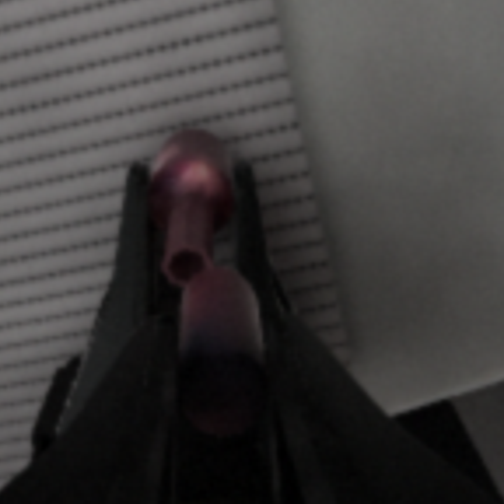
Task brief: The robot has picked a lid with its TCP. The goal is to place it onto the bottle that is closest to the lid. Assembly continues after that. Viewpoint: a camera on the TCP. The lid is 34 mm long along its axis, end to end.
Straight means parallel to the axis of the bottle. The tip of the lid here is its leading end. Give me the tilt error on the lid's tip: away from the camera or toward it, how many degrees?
Away from the camera, 11°
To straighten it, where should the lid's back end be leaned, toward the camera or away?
It should be leaned away from the camera.
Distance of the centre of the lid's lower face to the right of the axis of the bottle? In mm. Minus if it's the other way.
7.2
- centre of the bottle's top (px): [187, 266]
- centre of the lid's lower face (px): [218, 301]
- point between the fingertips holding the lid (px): [221, 343]
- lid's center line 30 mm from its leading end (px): [222, 382]
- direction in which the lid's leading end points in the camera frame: [0.03, -0.12, 0.99]
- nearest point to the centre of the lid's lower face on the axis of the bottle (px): [185, 305]
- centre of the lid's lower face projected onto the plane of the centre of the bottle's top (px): [217, 263]
